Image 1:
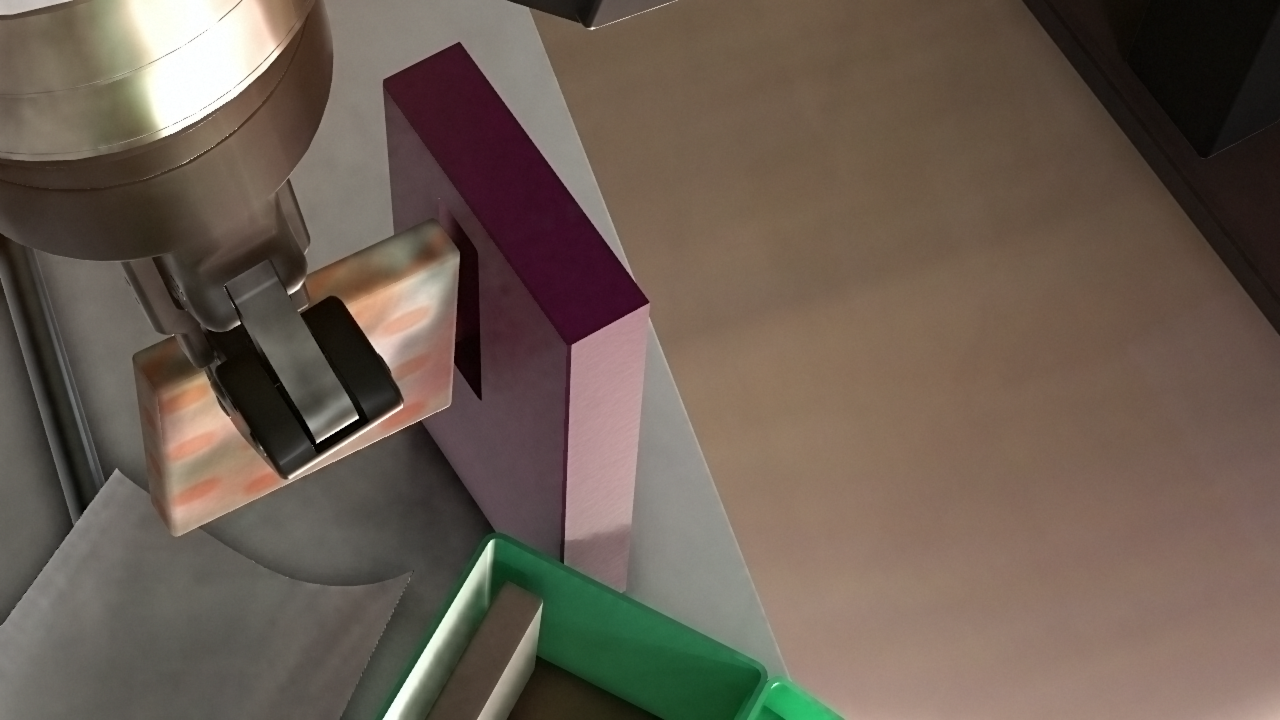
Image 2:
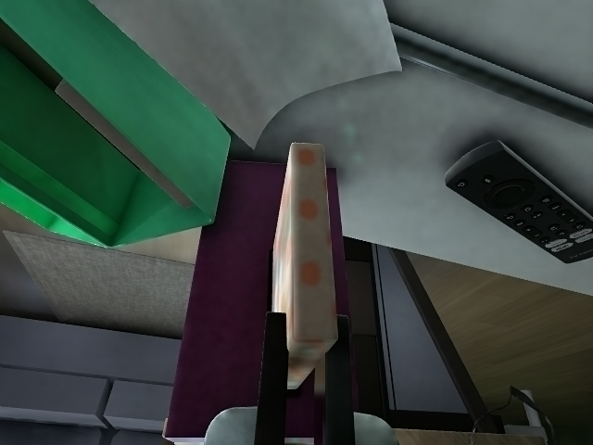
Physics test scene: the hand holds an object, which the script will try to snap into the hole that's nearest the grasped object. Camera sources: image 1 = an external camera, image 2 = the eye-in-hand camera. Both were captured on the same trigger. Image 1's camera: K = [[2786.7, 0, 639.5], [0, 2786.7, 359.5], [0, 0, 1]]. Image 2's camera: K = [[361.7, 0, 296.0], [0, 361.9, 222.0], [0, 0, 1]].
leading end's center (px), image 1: [444, 313]
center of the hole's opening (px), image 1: [461, 303]
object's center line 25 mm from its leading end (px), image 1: [351, 360]
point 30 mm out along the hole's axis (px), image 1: [349, 362]
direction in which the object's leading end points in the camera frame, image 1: [0.83, -0.43, 0.35]
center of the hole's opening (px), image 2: [284, 314]
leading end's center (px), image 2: [284, 310]
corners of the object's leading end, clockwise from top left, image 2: [273, 246], [296, 246], [298, 389], [270, 389]
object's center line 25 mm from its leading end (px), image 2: [288, 291]
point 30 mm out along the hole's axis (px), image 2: [289, 286]
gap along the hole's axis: 4.6 mm
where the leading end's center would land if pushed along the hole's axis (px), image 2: [283, 314]
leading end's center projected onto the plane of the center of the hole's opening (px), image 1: [461, 304]
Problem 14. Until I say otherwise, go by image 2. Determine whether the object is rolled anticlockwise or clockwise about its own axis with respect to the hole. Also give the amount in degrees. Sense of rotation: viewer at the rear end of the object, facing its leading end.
1° anticlockwise
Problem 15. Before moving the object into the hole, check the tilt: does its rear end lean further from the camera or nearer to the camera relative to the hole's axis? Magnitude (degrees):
4° nearer
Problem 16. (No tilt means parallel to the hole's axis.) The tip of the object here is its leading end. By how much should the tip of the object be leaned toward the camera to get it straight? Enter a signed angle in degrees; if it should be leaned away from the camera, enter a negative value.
4°
